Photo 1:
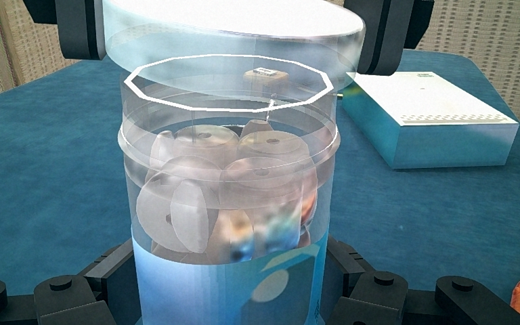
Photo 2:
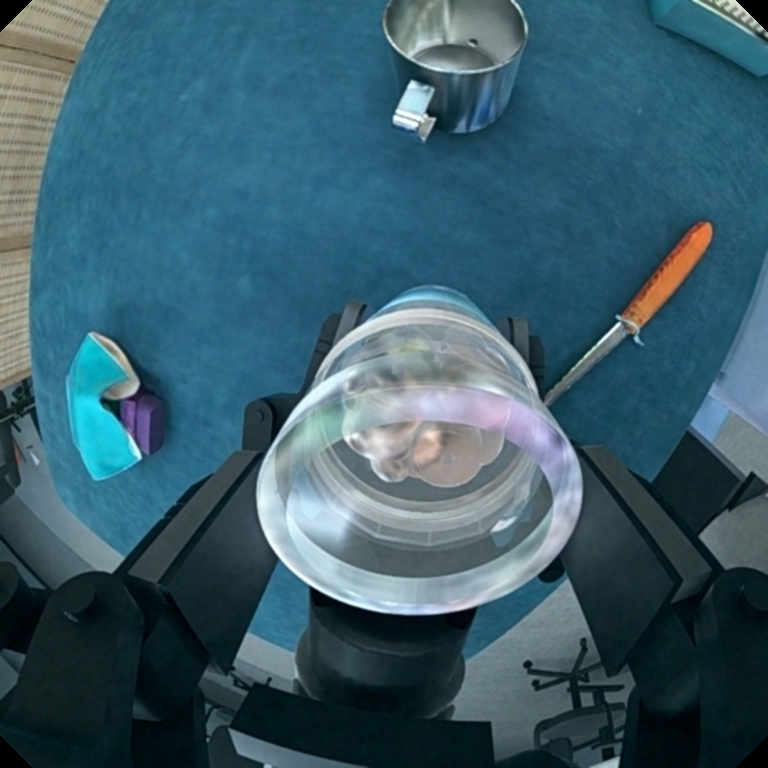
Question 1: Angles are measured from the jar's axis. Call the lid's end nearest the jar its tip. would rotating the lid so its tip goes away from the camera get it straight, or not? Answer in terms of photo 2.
yes

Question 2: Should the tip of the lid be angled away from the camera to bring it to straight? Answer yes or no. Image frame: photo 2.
yes

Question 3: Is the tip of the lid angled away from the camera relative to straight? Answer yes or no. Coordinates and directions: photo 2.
no

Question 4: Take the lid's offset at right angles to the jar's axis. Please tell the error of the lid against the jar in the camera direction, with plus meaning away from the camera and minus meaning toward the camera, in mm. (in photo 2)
+3 mm

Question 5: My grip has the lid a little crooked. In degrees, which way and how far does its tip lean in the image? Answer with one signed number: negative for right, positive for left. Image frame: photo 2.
6°

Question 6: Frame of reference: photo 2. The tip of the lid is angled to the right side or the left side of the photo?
It is angled to the left side.
